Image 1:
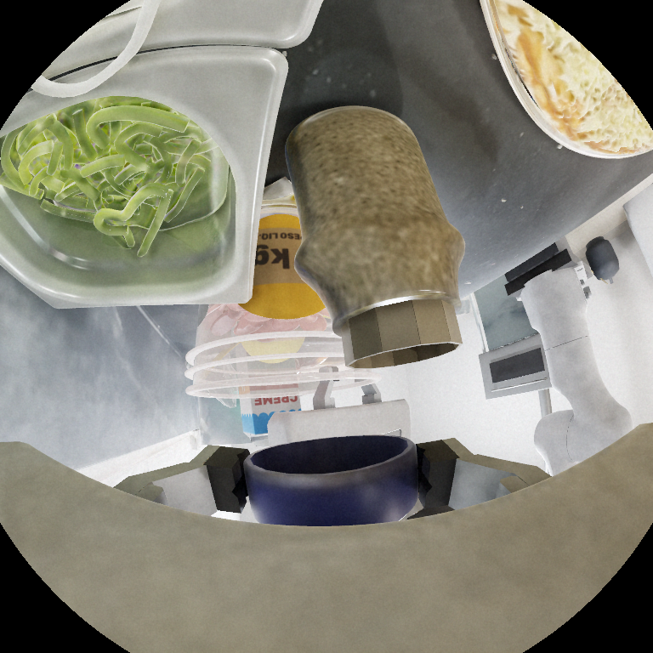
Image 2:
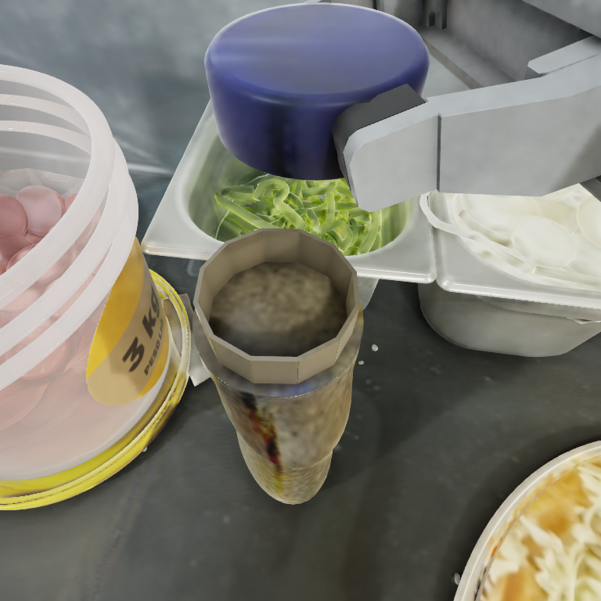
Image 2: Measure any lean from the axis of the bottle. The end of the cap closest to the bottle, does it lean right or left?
It leans right.
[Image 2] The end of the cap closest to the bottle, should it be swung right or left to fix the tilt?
It should be swung left.
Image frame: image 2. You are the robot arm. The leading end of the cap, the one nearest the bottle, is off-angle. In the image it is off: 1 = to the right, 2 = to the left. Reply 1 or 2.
1
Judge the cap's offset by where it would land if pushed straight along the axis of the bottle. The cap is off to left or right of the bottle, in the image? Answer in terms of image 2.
Right
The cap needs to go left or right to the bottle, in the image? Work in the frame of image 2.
Left
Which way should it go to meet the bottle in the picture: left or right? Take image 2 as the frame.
Left
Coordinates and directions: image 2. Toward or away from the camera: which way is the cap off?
Away from the camera
